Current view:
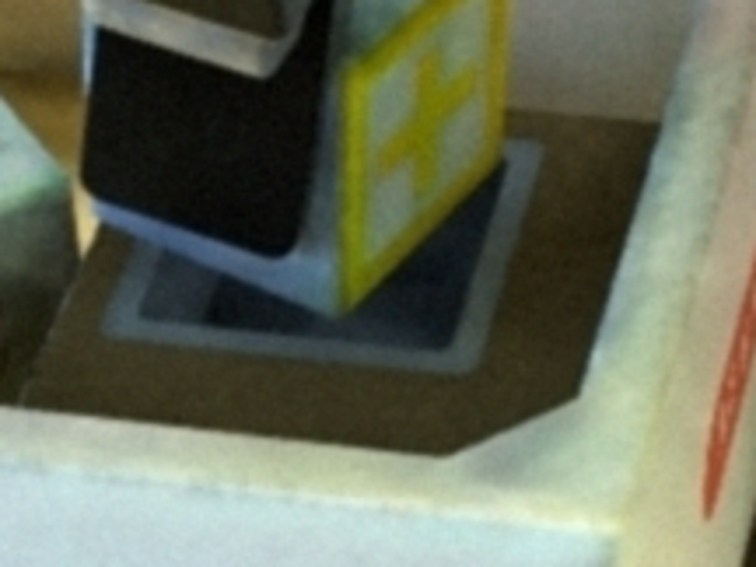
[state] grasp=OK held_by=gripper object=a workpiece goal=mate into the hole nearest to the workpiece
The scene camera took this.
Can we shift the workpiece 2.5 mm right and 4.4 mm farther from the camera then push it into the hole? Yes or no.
No. That move goes the wrong way. Swing the workpiece's top 2° left, pivoting on its bottom. Turn it 21° counterclockwise, as seen from its top. Shift the workpiece 2.5 mm right and 4.4 mm closer to the camera. Then slide it straight in.
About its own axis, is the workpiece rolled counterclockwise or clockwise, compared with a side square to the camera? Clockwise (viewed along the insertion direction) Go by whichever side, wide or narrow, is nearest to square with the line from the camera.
clockwise
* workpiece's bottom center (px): (297, 192)
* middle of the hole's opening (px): (326, 236)
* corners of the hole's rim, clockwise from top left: (212, 128), (513, 158), (448, 352), (132, 318)
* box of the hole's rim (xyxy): [132, 128, 513, 352]
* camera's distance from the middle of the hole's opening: 39.2 cm
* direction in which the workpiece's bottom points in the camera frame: [0.01, 0.74, 0.67]
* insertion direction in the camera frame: [0.06, 0.74, 0.67]
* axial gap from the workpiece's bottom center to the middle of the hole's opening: 2.3 mm
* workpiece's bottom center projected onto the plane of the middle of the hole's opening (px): (299, 211)
